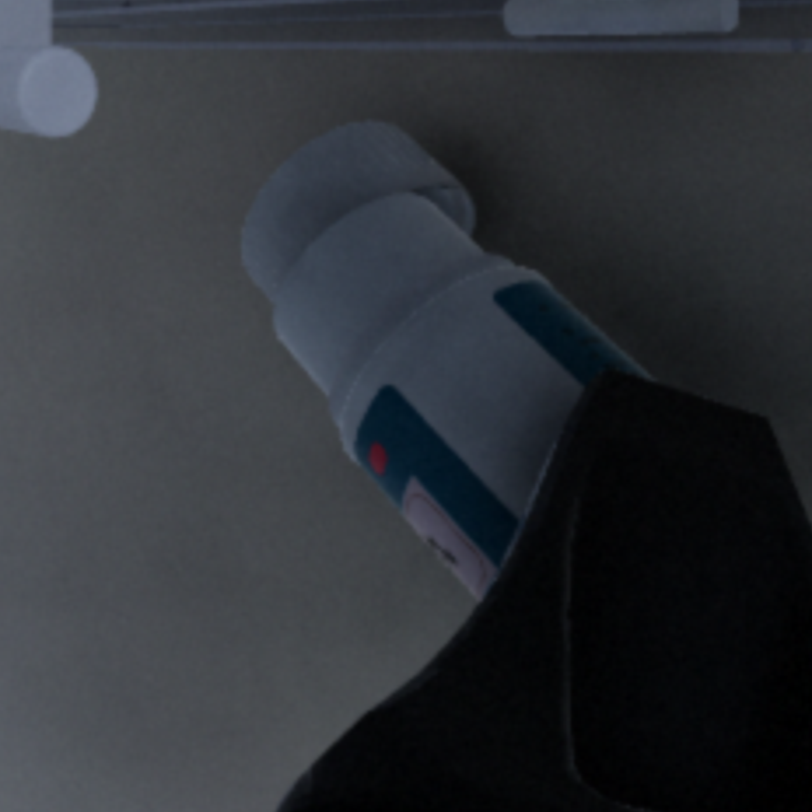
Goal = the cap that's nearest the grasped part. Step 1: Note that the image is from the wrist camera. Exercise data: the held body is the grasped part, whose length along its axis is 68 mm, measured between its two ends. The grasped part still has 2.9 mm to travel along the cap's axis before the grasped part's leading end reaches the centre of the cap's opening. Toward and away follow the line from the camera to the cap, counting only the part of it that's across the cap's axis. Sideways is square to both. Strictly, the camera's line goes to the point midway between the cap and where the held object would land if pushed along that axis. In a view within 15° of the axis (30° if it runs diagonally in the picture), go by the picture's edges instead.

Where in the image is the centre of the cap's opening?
(391, 271)
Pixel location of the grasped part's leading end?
(360, 275)
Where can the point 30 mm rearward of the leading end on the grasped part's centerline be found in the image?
(491, 412)
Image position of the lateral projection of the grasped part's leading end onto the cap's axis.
(403, 283)
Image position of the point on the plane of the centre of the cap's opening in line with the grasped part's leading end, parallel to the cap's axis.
(348, 263)
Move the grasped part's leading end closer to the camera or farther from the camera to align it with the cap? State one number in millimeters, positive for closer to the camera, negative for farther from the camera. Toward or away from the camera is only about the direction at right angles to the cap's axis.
-11.0
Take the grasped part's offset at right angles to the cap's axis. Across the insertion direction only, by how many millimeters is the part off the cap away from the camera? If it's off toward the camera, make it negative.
-11.0 mm
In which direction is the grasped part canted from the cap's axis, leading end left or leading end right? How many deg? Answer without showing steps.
Right, 0.1°
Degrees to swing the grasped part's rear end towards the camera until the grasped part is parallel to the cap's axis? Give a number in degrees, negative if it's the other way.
-0.6
